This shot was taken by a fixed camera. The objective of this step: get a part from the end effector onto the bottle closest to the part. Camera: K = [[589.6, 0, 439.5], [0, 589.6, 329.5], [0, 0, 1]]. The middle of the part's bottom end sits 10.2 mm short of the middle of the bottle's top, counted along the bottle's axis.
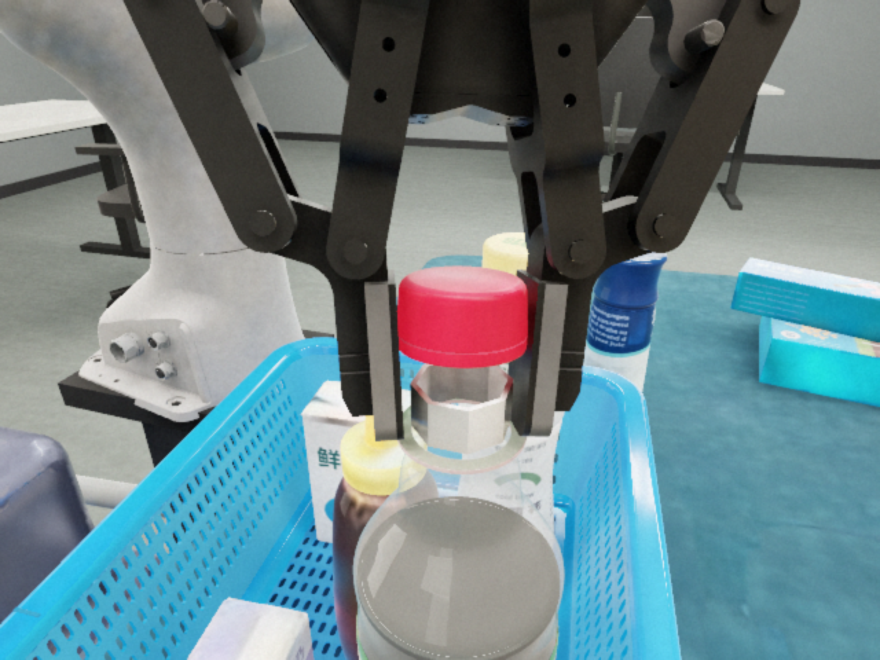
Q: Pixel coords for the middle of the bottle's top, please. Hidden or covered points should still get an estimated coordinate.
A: (462, 381)
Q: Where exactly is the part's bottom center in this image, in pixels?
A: (461, 344)
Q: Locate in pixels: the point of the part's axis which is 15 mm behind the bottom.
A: (462, 282)
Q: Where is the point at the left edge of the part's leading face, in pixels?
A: (396, 342)
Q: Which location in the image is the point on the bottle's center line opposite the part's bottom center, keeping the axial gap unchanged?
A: (463, 344)
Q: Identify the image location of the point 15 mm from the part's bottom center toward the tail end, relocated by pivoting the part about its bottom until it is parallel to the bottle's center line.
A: (462, 285)
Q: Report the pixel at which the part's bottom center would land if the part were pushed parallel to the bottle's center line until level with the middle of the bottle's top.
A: (460, 380)
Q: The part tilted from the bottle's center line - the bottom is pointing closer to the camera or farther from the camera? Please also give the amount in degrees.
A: Closer, 8°
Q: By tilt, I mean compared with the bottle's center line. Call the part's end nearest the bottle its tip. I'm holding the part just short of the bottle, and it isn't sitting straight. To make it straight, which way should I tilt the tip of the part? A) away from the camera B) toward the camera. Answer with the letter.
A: A
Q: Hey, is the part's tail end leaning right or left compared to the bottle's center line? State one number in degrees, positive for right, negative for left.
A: 0
